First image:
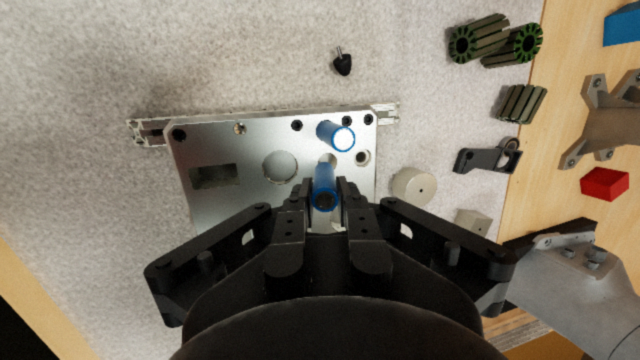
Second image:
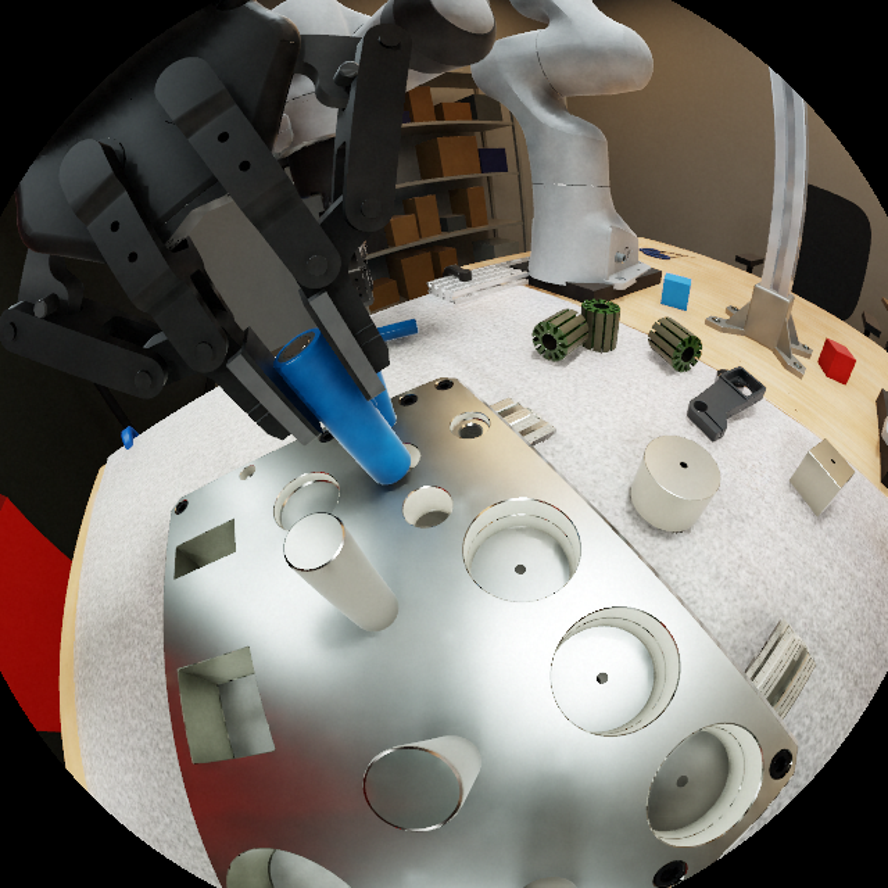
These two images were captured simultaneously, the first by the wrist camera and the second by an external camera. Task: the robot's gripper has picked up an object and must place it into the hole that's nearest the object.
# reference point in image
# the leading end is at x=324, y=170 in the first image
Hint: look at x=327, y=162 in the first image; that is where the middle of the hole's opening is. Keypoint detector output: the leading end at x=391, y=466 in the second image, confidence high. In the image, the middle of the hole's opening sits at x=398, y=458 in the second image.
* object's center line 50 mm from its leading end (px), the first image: x=324, y=192
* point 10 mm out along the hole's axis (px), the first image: x=330, y=165
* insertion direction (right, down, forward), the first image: [-0.23, -0.33, 0.92]
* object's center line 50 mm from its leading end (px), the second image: x=320, y=378
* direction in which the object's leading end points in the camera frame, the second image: [0.36, 0.60, 0.72]
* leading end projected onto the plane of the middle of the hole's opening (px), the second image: x=393, y=471
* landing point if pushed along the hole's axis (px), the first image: x=323, y=169
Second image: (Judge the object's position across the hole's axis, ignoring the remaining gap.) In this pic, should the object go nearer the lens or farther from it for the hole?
Farther
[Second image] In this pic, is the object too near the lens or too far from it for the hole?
Too near
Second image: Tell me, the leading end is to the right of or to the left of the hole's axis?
left
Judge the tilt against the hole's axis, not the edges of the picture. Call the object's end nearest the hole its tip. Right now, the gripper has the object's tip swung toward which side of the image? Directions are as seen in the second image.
Right
